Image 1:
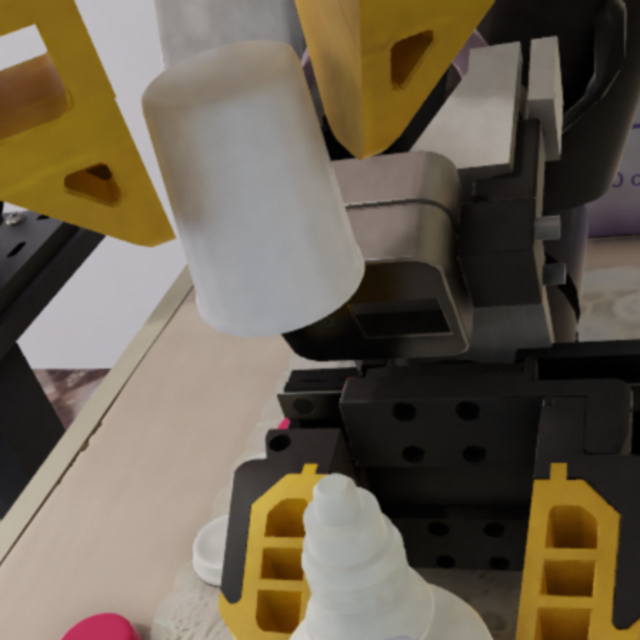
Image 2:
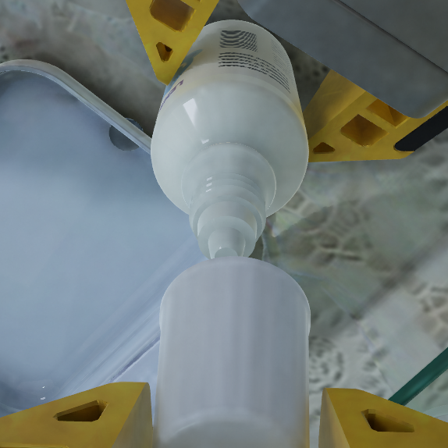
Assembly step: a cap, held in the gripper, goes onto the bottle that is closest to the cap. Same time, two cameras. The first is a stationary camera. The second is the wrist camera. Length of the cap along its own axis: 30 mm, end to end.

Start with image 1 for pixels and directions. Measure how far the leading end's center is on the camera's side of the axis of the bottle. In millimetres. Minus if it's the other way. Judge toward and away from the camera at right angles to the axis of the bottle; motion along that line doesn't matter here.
-9.0
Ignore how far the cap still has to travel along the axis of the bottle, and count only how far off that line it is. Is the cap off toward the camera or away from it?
away
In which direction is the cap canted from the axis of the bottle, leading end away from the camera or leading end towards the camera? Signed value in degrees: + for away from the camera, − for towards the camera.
1
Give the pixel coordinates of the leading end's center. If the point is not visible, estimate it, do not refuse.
(281, 287)
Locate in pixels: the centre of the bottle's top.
(332, 483)
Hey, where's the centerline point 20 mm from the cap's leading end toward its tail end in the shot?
(240, 152)
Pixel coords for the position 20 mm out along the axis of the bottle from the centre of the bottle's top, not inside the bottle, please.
(301, 383)
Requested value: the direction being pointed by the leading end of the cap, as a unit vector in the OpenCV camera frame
[0.23, 0.67, 0.70]
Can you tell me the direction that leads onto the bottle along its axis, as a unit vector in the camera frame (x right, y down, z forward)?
[0.24, 0.68, 0.69]
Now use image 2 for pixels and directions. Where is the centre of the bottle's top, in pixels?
(226, 257)
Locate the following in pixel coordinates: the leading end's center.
(234, 316)
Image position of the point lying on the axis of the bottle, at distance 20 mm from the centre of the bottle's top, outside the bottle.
(223, 317)
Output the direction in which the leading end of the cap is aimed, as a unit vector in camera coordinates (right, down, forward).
[0.03, -0.49, 0.87]
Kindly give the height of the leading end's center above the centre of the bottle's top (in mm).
30.6
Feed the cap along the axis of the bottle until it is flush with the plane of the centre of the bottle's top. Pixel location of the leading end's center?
(237, 221)
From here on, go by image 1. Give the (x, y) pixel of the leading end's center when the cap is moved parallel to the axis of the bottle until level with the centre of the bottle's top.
(329, 448)
